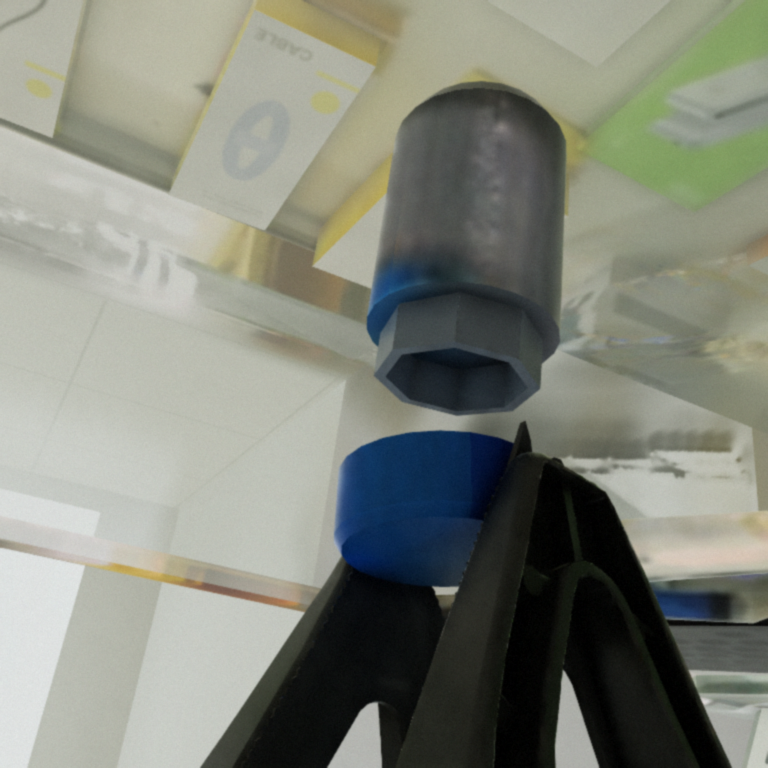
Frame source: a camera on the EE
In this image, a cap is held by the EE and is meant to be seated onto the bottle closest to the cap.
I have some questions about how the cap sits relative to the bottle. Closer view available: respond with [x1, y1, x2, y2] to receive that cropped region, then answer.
[260, 230, 640, 610]
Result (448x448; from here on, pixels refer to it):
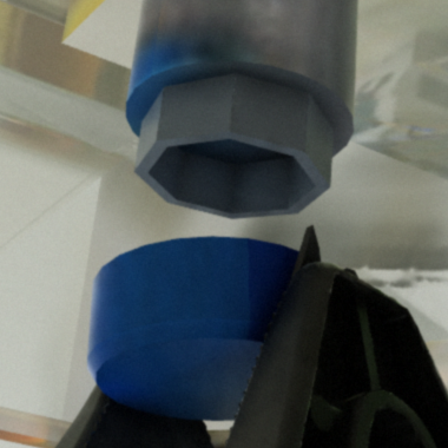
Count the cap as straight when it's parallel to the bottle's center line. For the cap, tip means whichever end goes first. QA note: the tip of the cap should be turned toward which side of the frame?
Right
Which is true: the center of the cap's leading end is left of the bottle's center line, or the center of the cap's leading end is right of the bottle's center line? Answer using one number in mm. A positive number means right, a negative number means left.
-0.5
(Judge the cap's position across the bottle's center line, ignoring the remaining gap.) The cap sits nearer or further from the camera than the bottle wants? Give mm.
Further, 4.9 mm.
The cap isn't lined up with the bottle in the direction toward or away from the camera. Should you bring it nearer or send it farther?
Nearer
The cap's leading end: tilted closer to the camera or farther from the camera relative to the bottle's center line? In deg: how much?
farther, 6°
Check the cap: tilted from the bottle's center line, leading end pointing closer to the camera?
no
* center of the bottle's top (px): (230, 180)
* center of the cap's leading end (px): (214, 294)
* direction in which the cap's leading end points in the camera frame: [0.04, -0.85, 0.52]
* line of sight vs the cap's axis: 65°
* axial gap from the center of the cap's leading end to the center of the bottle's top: 11.2 mm
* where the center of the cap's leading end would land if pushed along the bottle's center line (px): (223, 198)
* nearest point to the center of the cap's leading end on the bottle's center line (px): (220, 279)
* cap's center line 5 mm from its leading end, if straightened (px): (209, 340)
